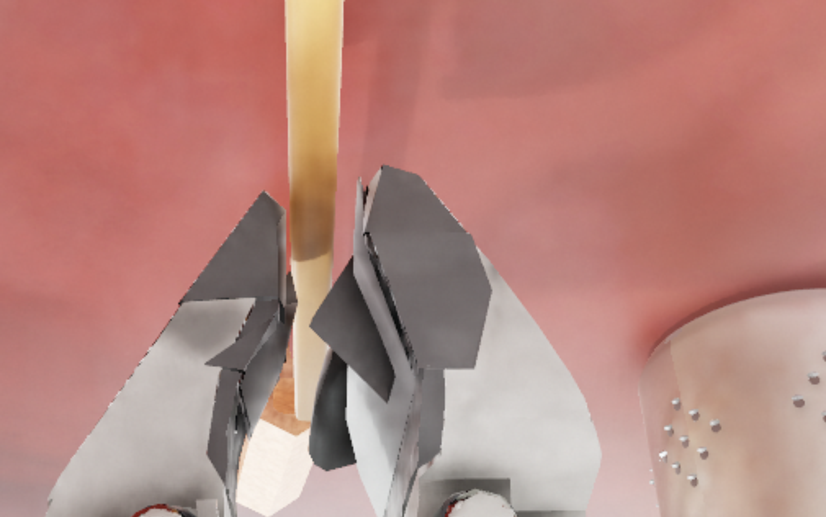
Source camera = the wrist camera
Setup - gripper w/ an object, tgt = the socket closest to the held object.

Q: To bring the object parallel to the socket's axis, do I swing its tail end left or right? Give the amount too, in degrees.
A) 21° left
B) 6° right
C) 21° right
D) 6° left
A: B
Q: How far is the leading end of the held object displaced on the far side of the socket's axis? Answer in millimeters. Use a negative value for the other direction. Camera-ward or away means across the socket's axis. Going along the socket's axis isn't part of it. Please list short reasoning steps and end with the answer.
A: Leading end at (310, 407), socket at (292, 395)
Gap along the axis ≈ 3.0 mm
Pushed straight in, it lands at (308, 413)
Its miss has a component of 11.2 px closer to the camera
Scale that way ≈ 4.26 px/mm
Offset = 11.2 / 4.26 = 2.6 mm
Final answer: -2.6
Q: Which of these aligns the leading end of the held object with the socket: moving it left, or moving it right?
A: left
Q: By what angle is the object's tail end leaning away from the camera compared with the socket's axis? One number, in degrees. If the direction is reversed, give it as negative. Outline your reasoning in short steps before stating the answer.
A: Leading end at (310, 407)
50 mm back along its center line: (311, 309)
If it were straight, that would be at (354, 284)
The difference has a component of 34.4 px closer to the camera
At about 4.93 px/mm, that's 34.4 / 4.93 = 7.0 mm
Its tail end leans asin(7.0 / 50) = 8° that way, so its leading end points farther from the camera
Final answer: -8
